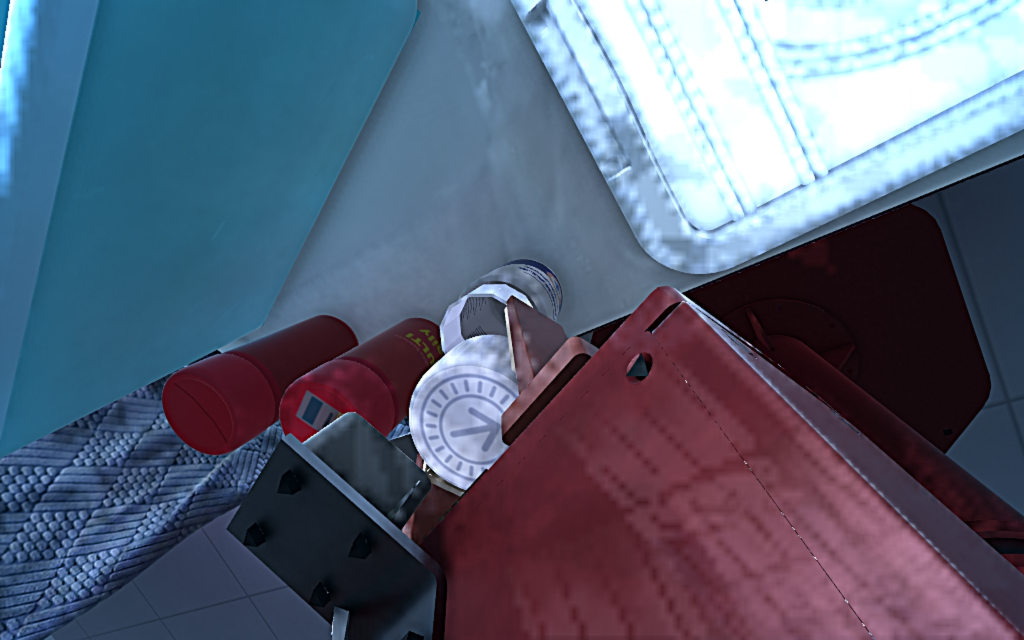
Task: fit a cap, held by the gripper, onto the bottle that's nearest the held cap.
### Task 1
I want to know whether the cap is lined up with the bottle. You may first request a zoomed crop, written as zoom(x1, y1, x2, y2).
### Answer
zoom(400, 230, 640, 470)
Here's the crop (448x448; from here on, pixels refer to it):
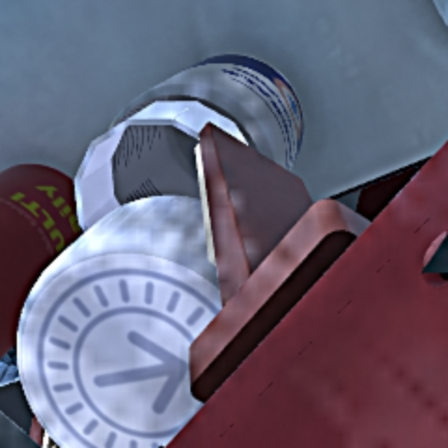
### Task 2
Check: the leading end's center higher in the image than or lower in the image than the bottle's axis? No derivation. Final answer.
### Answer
lower
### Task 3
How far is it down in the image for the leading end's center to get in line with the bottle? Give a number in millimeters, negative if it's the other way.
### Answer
-10.6
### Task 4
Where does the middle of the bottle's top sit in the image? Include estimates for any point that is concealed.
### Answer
(156, 203)
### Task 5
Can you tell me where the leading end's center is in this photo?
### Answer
(180, 312)
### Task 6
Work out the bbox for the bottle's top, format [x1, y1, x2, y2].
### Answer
[75, 118, 242, 284]
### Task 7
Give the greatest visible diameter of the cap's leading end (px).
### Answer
245 px
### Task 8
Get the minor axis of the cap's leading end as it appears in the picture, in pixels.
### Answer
215 px
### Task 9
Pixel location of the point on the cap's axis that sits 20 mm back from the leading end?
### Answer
(147, 363)
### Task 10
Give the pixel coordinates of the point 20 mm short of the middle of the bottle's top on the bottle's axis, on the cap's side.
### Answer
(127, 234)
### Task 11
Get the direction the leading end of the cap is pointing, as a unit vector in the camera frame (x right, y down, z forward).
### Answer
[0.24, -0.25, 0.94]
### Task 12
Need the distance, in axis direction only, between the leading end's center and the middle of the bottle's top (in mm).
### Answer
30.7 mm
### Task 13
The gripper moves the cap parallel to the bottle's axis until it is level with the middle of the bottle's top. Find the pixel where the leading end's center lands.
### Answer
(217, 252)
